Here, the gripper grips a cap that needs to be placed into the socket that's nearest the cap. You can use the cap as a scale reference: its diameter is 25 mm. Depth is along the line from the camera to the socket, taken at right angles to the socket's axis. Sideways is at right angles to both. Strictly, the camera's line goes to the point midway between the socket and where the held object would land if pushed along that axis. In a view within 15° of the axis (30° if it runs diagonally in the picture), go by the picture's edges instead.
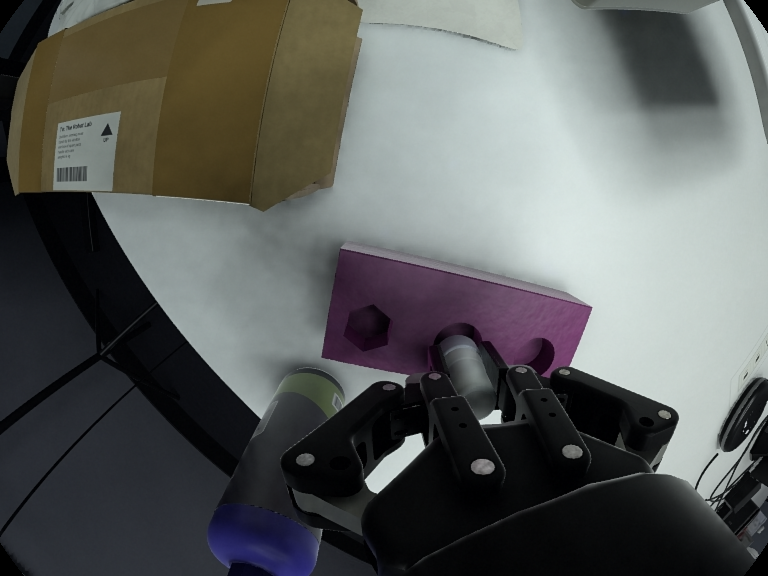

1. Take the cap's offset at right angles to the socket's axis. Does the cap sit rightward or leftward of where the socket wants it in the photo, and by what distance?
Leftward, 3.1 mm
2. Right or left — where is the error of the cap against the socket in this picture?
Left
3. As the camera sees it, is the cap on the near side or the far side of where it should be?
the far side
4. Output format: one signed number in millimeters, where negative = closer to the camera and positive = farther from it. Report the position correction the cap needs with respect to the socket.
-4.2
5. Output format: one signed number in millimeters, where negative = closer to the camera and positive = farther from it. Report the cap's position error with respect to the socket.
4.2
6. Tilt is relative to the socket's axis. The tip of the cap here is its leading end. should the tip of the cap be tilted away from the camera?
no
